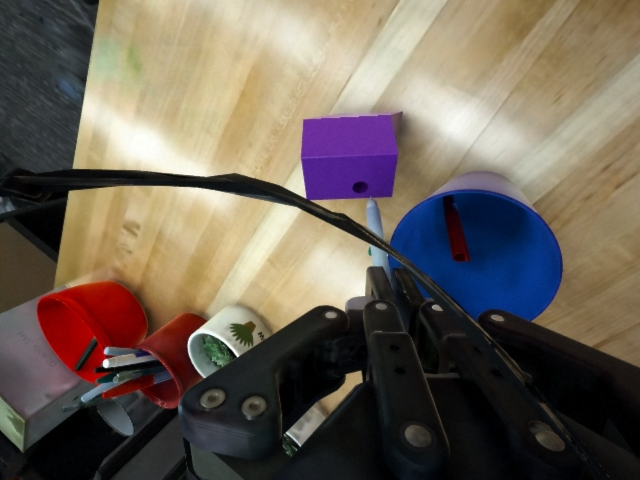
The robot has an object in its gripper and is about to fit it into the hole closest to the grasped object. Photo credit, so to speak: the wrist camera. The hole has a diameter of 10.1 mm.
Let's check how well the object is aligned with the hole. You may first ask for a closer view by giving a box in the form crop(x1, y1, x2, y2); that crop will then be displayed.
crop(330, 150, 430, 250)
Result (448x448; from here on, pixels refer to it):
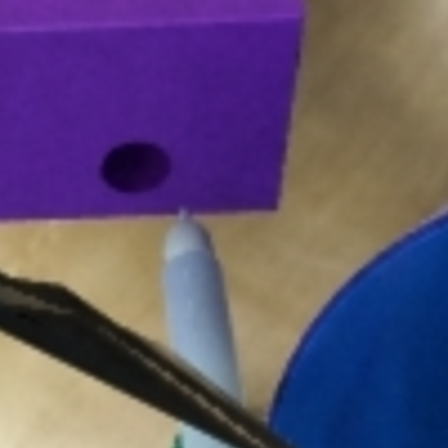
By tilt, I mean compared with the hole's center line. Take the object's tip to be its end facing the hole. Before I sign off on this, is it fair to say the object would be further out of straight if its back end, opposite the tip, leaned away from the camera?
No
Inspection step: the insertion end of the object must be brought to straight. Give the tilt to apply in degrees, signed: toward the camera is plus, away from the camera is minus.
7°
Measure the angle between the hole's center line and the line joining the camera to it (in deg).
44°
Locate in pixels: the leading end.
(183,209)
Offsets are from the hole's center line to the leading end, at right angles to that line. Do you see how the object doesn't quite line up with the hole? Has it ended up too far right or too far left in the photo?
It's ended up too far right.
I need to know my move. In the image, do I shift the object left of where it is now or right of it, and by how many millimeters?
Left of it, 6.0 mm
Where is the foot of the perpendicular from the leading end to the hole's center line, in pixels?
(138,203)
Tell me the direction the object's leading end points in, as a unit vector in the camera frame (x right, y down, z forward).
[0.02, -0.71, 0.71]
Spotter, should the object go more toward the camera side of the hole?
Yes
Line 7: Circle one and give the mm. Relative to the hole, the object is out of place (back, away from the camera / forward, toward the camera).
Back, away from the camera, 2.3 mm
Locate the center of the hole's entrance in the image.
(135,168)
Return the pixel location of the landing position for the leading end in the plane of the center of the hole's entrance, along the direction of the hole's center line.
(179,174)
